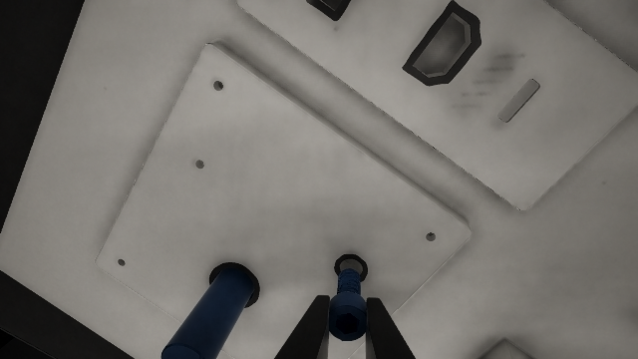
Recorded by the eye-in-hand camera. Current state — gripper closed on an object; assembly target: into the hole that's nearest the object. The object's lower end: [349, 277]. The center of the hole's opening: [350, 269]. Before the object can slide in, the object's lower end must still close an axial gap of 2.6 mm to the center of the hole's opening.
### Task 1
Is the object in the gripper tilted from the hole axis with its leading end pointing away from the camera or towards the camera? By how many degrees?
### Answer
6° away
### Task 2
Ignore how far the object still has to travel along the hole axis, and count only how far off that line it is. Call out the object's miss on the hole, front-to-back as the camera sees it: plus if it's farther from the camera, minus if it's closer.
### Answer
+2.1 mm
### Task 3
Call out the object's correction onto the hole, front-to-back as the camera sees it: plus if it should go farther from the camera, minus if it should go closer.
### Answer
-2.1 mm
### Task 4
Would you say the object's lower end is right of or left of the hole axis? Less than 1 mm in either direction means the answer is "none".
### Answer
none
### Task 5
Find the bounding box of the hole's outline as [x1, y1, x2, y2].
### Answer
[339, 258, 362, 279]
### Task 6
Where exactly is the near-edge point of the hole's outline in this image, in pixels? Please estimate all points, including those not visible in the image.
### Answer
[352, 259]
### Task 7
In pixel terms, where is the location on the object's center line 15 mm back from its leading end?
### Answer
[348, 299]
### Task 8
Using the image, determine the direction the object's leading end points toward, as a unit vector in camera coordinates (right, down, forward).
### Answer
[0.10, -0.25, 0.96]
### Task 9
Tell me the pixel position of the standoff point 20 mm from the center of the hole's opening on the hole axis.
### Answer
[344, 302]
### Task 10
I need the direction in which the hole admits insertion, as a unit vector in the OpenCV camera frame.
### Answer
[0.18, -0.34, 0.93]
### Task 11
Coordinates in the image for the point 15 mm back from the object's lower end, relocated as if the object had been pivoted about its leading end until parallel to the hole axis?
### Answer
[344, 302]
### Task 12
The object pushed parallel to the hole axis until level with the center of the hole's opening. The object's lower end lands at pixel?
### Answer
[350, 273]
